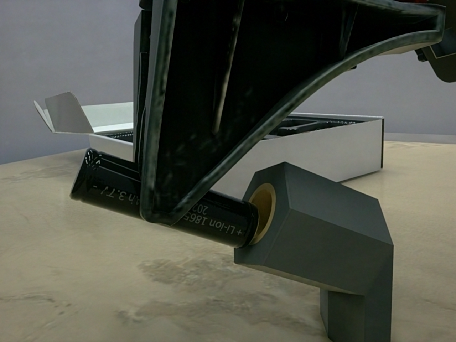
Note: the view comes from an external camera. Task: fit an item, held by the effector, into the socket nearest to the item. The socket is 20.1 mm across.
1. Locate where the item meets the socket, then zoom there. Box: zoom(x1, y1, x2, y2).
zoom(50, 82, 310, 342)
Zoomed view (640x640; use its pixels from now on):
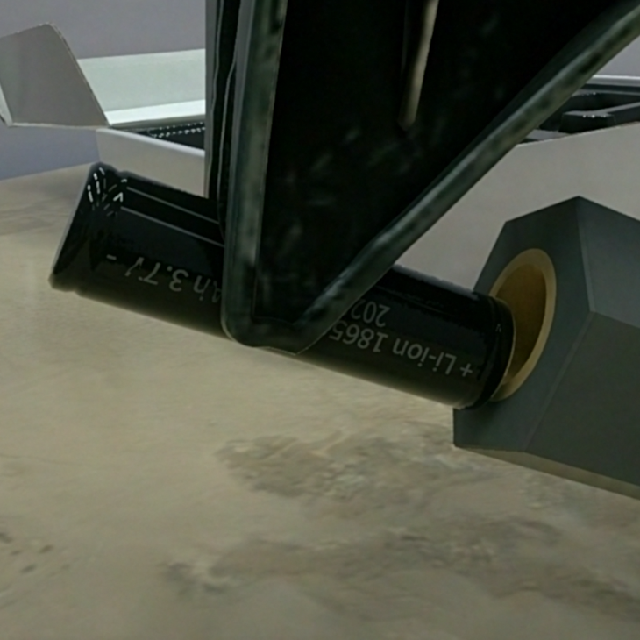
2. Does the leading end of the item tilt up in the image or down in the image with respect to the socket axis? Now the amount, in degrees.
down, 0.3°
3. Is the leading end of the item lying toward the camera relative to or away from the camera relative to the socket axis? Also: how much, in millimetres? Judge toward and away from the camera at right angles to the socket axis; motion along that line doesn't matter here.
away, 2 mm
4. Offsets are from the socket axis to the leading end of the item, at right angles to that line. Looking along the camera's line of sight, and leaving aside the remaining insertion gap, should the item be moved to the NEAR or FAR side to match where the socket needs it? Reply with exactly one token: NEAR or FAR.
NEAR
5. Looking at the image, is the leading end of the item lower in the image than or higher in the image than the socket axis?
lower
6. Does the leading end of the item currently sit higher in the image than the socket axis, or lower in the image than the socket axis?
lower
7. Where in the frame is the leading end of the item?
(490, 357)
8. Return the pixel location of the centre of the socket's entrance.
(511, 323)
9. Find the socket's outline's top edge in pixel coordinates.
(531, 263)
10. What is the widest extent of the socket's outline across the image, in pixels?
127 px
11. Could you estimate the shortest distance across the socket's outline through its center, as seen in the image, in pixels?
56 px
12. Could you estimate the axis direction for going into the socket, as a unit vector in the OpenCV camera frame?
[0.88, 0.33, 0.34]
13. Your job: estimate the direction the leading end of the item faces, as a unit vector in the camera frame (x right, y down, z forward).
[0.87, 0.33, 0.35]
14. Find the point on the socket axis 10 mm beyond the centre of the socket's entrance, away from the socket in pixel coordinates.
(457, 304)
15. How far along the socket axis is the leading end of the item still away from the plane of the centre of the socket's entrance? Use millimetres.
1 mm
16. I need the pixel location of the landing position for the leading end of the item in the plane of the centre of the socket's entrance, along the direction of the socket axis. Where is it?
(495, 359)
